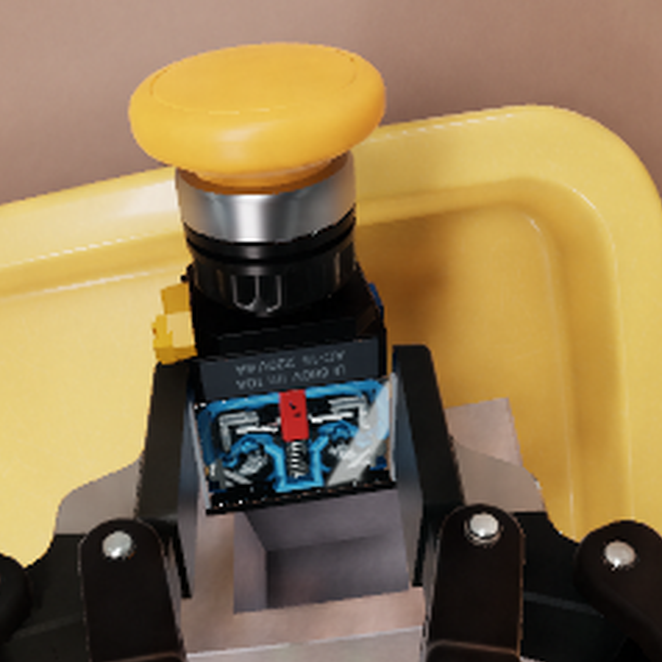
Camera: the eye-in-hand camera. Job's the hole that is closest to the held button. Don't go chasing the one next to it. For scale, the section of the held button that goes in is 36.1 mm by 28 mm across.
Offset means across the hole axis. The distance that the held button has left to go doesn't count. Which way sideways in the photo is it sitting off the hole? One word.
right
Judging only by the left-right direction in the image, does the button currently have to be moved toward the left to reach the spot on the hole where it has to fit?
Yes
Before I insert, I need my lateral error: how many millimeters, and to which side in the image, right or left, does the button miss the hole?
2.8 mm, right
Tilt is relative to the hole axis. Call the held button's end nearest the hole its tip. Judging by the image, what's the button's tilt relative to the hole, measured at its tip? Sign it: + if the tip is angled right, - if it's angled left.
-13°
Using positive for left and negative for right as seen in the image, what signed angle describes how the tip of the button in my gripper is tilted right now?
13°
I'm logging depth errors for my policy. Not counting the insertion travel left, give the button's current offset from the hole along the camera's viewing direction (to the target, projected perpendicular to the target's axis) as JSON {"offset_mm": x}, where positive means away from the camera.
{"offset_mm": 2.5}
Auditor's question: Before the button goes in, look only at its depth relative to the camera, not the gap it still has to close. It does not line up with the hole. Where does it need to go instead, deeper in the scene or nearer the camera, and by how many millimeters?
Nearer the camera, 2.5 mm
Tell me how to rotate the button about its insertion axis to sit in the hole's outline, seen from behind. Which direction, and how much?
Clockwise, 8 degrees
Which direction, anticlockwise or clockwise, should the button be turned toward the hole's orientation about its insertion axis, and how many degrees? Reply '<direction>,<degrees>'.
clockwise,8
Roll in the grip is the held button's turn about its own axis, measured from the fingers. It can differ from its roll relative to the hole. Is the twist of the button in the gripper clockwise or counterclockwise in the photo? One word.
counterclockwise
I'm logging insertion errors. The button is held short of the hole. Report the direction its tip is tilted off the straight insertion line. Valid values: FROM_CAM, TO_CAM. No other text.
TO_CAM
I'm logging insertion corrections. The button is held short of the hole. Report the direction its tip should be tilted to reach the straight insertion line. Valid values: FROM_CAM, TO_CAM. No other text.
FROM_CAM
